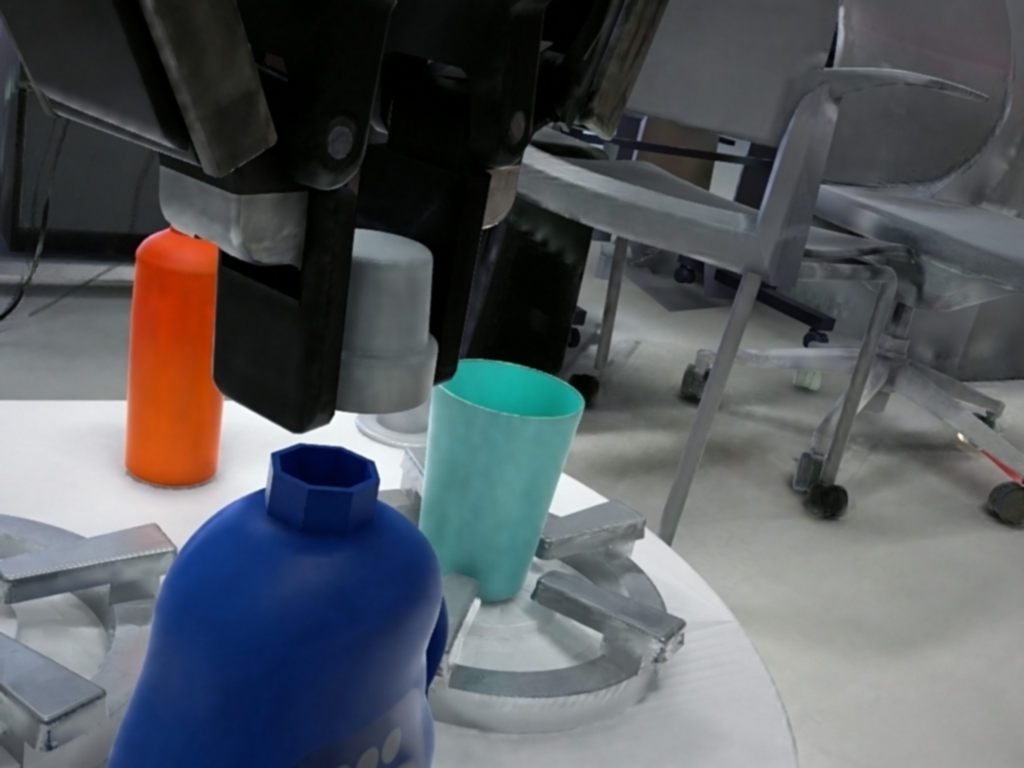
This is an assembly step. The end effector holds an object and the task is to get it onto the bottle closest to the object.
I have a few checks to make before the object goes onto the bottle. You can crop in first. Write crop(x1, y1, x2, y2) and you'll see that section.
crop(140, 180, 670, 710)
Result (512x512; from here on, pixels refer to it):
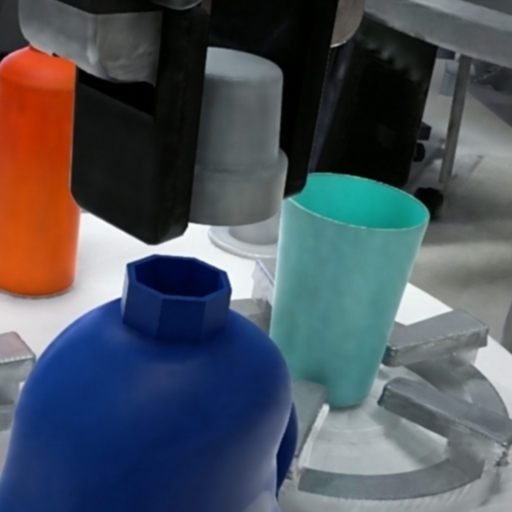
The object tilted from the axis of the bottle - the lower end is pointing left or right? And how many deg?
right, 2°
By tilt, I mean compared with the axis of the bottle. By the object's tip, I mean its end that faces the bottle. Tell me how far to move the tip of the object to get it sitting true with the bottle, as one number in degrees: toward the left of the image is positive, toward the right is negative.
2°
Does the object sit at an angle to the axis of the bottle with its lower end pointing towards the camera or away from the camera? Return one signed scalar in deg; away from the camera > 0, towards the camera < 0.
0
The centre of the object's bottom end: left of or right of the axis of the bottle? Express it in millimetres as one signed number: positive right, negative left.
2.6
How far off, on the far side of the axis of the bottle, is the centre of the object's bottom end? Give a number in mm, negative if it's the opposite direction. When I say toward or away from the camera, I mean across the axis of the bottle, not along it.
-8.7
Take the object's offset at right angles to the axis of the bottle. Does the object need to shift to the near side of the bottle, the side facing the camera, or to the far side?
far
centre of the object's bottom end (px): (207, 198)
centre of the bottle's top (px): (179, 276)
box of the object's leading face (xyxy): [131, 171, 281, 227]
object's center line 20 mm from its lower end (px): (221, 83)
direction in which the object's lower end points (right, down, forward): [-0.17, 0.93, 0.34]
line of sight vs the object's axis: 69°
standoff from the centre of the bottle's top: 19.1 mm
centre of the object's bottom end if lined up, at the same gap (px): (194, 178)
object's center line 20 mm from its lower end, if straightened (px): (225, 83)
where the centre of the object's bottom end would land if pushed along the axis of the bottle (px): (190, 299)
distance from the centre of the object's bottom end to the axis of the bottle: 9.1 mm
